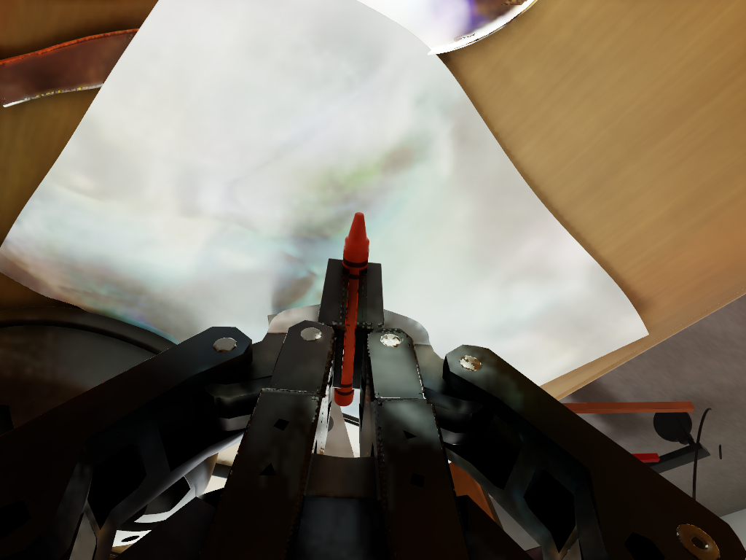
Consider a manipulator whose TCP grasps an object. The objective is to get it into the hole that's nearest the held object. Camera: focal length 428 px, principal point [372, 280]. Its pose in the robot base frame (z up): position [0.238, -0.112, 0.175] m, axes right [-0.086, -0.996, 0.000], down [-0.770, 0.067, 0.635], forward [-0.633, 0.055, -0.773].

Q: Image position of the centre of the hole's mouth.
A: [322, 423]

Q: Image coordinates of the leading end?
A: [343, 399]

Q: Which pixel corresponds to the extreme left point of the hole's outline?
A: [311, 422]

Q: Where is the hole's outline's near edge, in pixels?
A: [321, 433]

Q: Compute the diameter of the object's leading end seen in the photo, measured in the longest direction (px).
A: 19 px

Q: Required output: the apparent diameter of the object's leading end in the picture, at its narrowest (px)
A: 15 px

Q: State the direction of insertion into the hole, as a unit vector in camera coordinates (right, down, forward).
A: [-0.10, 0.77, 0.63]

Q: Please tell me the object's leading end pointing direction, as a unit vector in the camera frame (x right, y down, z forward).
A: [-0.10, 0.83, 0.55]

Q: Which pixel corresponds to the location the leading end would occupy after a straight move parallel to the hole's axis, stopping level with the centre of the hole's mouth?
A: [341, 424]

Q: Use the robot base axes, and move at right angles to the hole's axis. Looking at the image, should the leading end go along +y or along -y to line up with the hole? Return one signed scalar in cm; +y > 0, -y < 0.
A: 0.79

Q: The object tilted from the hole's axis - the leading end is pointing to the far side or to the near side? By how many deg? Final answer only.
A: near side, 6 degrees

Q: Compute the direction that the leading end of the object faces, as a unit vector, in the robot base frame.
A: [-0.98, 0.18, 0.10]

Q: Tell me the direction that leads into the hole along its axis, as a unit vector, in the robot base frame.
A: [-0.98, 0.18, 0.00]

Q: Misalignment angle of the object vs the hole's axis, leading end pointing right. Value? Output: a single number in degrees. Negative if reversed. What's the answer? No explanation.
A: 0

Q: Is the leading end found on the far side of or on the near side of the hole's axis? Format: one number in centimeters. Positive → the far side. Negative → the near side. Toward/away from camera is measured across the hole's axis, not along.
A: -0.02

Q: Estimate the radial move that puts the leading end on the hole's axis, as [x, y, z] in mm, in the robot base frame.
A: [1.5, 7.9, -0.1]
